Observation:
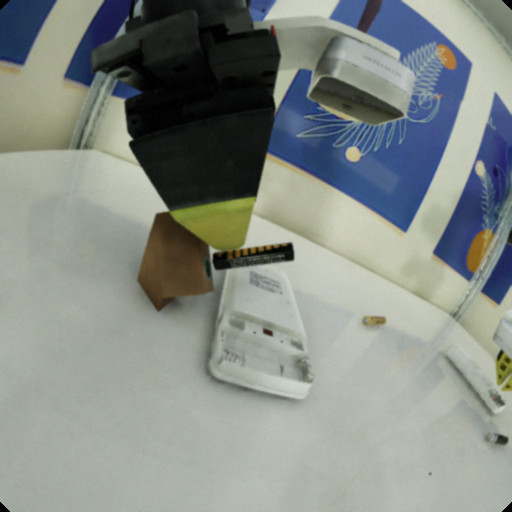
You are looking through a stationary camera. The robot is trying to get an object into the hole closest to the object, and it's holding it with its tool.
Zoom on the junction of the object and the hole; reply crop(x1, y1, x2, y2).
crop(180, 220, 280, 320)
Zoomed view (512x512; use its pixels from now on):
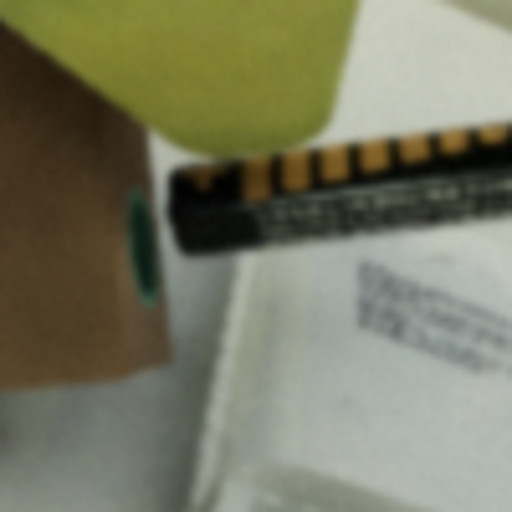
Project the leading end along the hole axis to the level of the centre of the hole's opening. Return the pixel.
(137, 218)
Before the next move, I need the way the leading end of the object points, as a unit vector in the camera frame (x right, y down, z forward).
[-0.99, 0.13, 0.09]
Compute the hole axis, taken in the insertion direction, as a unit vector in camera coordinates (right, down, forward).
[-0.99, 0.12, 0.02]
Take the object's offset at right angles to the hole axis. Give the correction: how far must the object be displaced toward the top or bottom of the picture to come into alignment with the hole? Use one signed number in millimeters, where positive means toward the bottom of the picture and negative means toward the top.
+3.3 mm
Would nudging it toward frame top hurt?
Yes
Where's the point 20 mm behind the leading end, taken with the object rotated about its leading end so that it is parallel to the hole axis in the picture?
(351, 192)
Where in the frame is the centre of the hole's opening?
(143, 248)
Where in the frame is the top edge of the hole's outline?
(137, 198)
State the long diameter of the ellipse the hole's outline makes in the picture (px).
100
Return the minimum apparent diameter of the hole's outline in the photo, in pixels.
22
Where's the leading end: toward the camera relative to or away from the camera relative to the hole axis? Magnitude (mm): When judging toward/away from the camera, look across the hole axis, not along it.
Can't tell exactly from this view: probably between 10.0 mm toward and 1.0 mm away. I'd look again from closer, or from another side.
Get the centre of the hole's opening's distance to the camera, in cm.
13.9 cm
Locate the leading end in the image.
(168, 214)
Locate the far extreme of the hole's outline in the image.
(153, 246)
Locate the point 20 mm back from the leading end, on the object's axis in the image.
(350, 190)
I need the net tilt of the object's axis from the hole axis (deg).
4
